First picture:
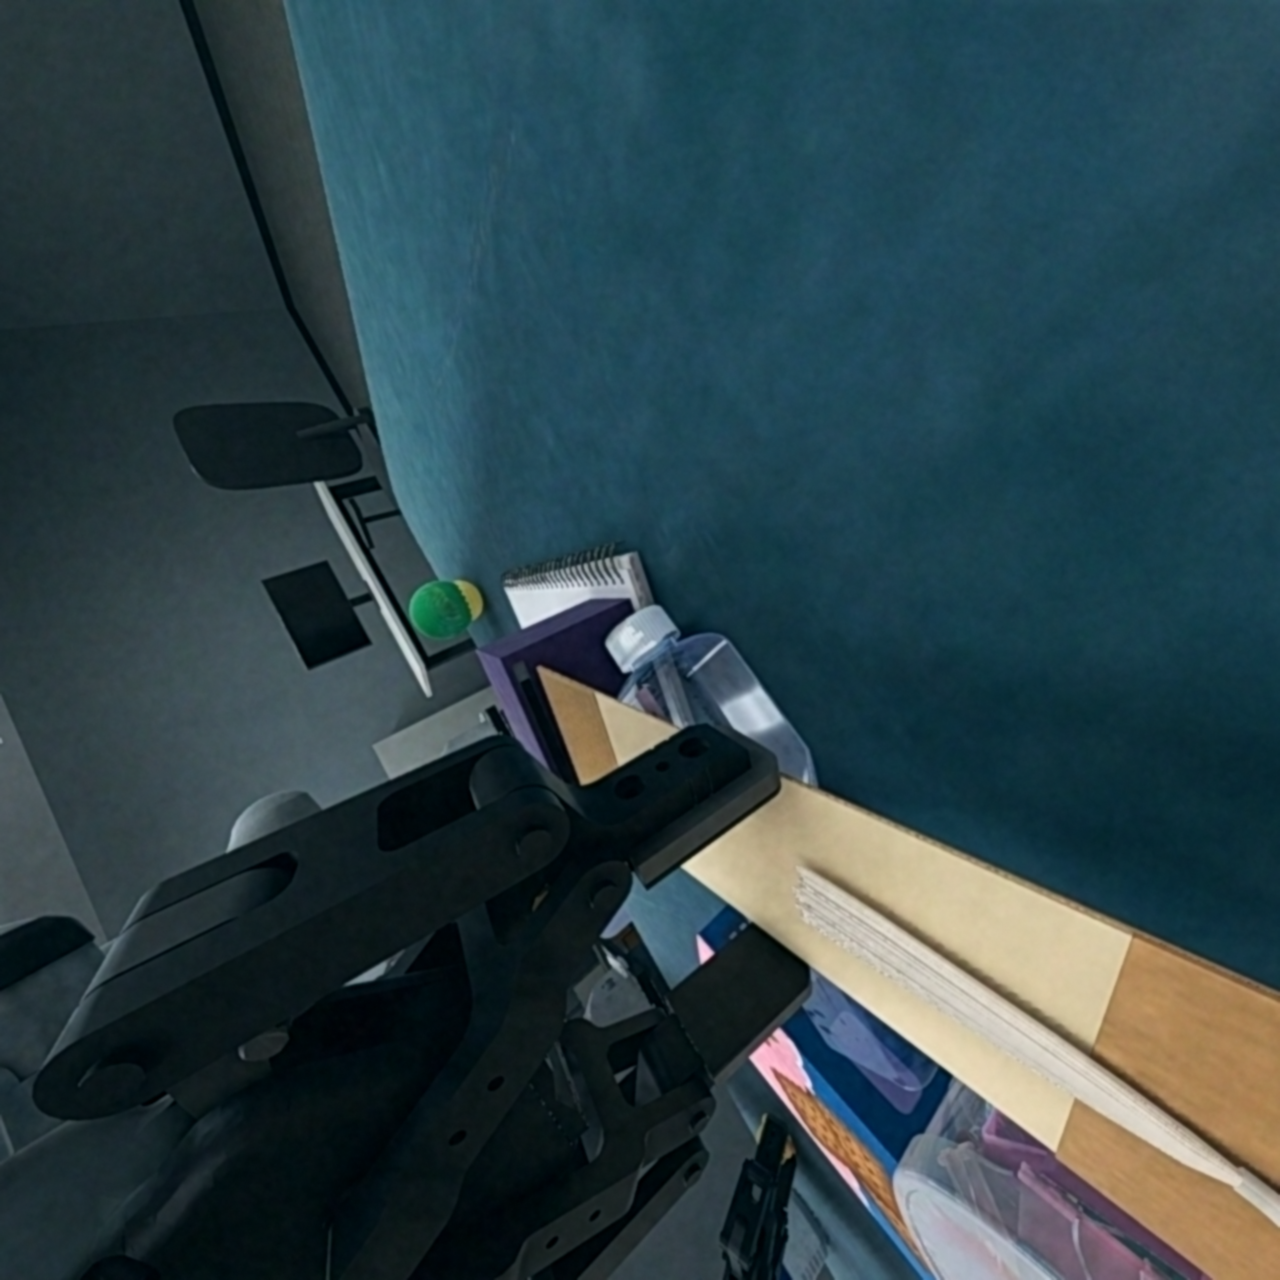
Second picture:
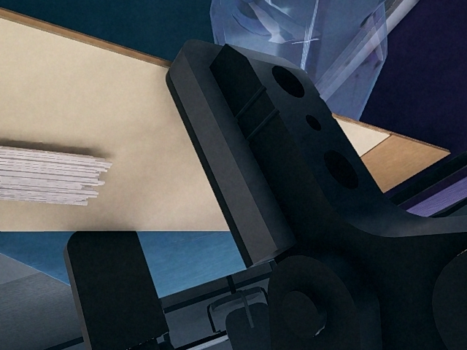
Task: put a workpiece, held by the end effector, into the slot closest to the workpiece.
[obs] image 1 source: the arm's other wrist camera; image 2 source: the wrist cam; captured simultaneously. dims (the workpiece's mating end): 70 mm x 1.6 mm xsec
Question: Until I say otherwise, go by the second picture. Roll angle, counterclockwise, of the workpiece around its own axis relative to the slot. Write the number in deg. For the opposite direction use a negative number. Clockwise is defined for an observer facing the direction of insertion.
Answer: 1
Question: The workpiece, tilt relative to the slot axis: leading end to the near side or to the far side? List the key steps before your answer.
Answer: Leading end at (375, 196)
50 mm back along its center line: (298, 187)
If it were straight, that would be at (288, 208)
The difference has a component of 11.3 px to the near side
At about 1.87 px/mm, that's 11.3 / 1.87 = 6.0 mm
Its back end leans asin(6.0 / 50) = 7° that way, so its leading end points to the far side
Final answer: Far side
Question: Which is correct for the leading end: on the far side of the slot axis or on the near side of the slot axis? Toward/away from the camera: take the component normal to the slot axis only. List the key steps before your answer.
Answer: The second picture: leading end at (375, 196), slot at (410, 191)
The first picture: leading end at (563, 733), slot at (554, 749)
Let g be the gap along the axis, d the offset away from the second picture's camera, and s the offset downward in the second picture
s ≈ 0.0 mm
In the second picture it looks 13.9 mm out along the axis: 0.52 g + 0.85 d = 13.9
In the first picture it looks -1.1 mm out along the axis: 0.46 g - 0.59 d - 0.66 s = -1.1
Solving: g = 10.4 mm, d = 10.0 mm
Final answer: Far side
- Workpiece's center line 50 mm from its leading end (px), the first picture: (634, 780)
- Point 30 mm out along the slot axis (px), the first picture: (582, 769)
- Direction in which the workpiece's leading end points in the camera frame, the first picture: [-0.64, -0.18, 0.75]
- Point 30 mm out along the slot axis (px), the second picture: (365, 198)
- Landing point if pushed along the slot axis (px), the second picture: (389, 194)
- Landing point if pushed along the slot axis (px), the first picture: (554, 728)
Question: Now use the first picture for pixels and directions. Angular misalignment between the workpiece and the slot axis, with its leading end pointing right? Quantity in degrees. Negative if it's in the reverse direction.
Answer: -8
